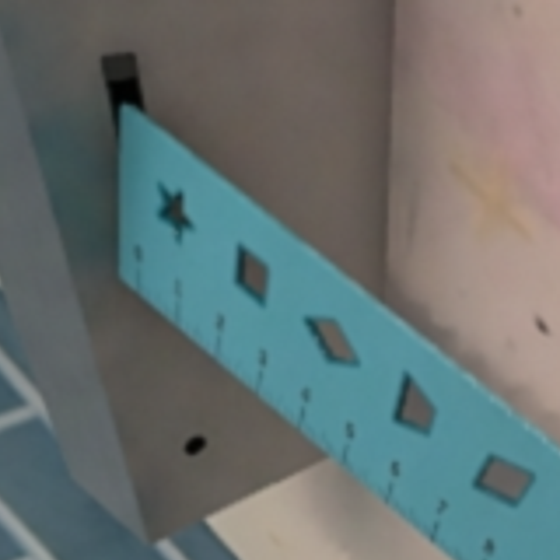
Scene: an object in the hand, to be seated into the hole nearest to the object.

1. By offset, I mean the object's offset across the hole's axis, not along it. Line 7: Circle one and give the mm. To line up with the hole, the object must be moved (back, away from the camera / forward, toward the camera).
Back, away from the camera, 2.2 mm

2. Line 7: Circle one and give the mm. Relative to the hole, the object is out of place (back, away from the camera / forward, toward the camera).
Forward, toward the camera, 2.2 mm

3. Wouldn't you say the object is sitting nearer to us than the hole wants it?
Yes

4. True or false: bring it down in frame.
False

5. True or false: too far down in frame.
True

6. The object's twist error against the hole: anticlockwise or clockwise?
The twist error is clockwise.

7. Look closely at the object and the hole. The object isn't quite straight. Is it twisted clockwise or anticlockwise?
clockwise

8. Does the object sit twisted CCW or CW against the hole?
It sits twisted 11.7° CW.
